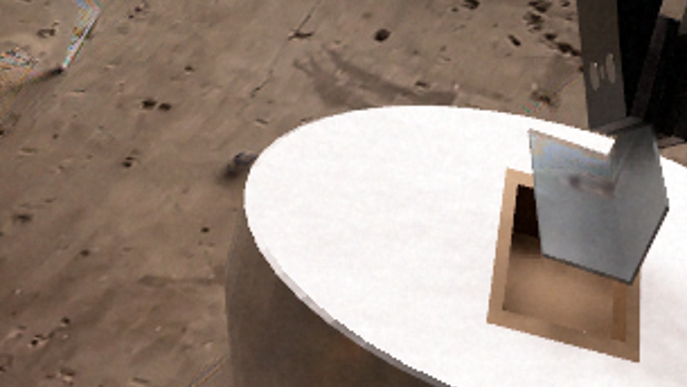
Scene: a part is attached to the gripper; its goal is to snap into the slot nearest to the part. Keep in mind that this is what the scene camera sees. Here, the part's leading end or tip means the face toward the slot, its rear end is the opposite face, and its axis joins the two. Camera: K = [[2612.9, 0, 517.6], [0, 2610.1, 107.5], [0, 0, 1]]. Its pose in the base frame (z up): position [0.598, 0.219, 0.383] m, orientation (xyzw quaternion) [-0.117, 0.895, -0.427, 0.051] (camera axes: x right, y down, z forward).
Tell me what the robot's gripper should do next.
Swing the part's rear end 7.1° to the left, pivoting on its leading end. Twist it 6.7° clockwise, as seen from its rear end. Then push it straight in.
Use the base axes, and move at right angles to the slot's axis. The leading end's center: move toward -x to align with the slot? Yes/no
Yes
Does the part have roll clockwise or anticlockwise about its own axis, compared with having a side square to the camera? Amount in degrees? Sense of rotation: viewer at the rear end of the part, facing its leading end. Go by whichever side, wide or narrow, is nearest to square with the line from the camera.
15.9° anticlockwise
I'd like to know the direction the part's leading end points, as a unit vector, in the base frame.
[0.30, 0.29, -0.91]
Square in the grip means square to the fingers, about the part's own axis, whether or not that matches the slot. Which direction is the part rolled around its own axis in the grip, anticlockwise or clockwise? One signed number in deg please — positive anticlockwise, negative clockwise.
1.1
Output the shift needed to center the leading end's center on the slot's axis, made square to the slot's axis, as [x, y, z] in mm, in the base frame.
[-1.5, 0.8, 0.0]
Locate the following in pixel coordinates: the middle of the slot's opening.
[568, 259]
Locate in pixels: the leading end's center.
[577, 205]
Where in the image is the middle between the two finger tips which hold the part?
[636, 130]
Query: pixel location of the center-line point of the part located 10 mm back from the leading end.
[598, 160]
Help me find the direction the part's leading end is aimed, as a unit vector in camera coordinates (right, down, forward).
[-0.38, 0.83, 0.41]
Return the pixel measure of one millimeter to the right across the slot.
5.4
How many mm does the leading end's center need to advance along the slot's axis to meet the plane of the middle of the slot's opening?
10.6 mm
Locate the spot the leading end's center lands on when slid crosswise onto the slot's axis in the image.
[584, 209]
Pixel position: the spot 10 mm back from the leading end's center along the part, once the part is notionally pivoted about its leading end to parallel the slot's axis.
[592, 158]
